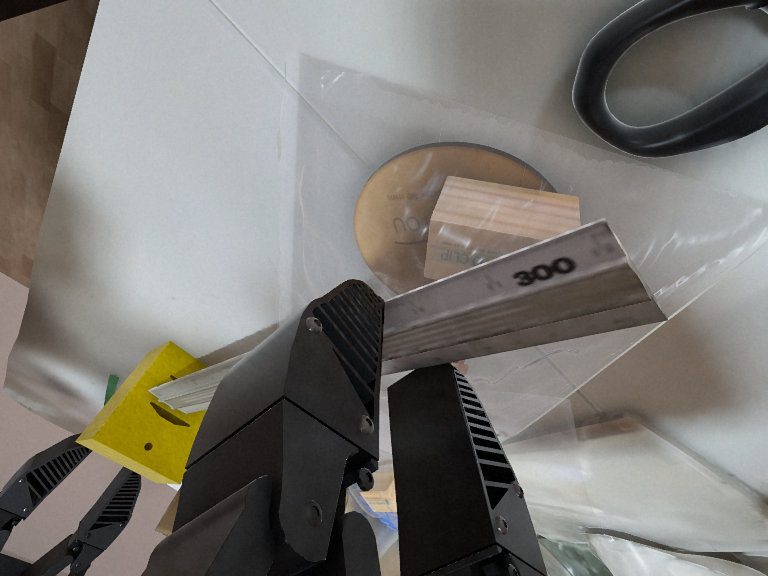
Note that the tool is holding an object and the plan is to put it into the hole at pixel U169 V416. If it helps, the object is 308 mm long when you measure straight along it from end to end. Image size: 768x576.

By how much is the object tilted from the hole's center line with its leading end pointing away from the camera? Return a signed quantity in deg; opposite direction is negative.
3

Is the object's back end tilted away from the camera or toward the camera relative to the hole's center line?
toward

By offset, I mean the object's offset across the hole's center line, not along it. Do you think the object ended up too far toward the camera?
Yes

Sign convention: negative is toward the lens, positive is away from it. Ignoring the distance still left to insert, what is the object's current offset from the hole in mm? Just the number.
-1

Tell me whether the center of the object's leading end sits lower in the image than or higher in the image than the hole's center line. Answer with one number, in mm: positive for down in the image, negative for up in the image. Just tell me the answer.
-10
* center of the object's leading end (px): [167, 403]
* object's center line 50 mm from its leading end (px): [191, 396]
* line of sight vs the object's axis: 16 deg
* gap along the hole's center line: 2 mm
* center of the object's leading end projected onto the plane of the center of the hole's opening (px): [165, 403]
